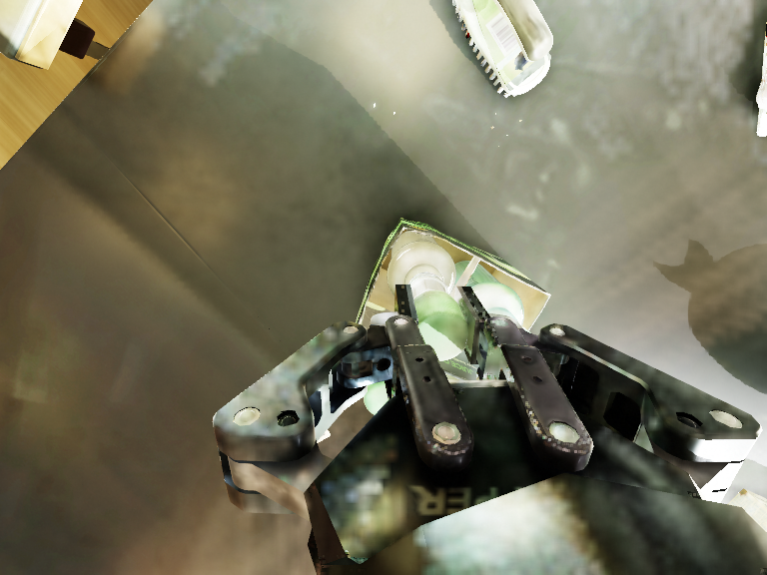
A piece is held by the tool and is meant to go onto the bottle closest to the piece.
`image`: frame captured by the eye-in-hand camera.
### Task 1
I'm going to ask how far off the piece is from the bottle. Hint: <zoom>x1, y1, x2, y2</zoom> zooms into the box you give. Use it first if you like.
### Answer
<zoom>390, 260, 490, 360</zoom>
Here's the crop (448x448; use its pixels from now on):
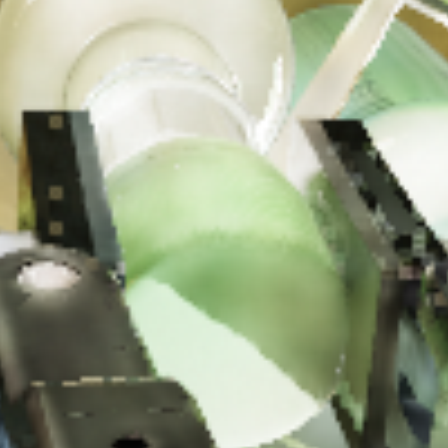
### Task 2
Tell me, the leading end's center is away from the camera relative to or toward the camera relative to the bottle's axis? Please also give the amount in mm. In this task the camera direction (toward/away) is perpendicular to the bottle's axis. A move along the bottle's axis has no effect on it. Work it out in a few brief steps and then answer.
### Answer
Leading end at x=191, y=239, bottle at x=181, y=212
Gap along the axis ≈ 13.1 mm
Pushed straight on, it lands at x=179, y=200
Its miss has a component of 12.3 px toward the camera
Scale that way ≈ 8.01 px/mm
Offset = 12.3 / 8.01 = 1.5 mm
So: Toward, 1.5 mm
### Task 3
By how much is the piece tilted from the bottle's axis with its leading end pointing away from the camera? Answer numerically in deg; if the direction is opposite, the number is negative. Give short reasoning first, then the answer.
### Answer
If it were straight, the piece would be seen about 21° from end-on
It's seen about 29° from end-on
Its back end leans 29 - 21 = 8° away from the camera, so its leading end points toward the camera
So: -8
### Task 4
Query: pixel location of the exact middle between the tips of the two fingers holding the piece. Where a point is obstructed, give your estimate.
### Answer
x=183, y=196
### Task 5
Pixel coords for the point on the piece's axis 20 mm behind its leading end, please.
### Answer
x=221, y=333
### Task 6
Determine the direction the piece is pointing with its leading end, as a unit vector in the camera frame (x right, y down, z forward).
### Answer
[-0.02, -0.39, 0.92]
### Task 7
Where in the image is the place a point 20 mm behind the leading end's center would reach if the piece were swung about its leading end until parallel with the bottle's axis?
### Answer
x=212, y=311
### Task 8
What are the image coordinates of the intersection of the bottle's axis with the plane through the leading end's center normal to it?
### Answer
x=193, y=252
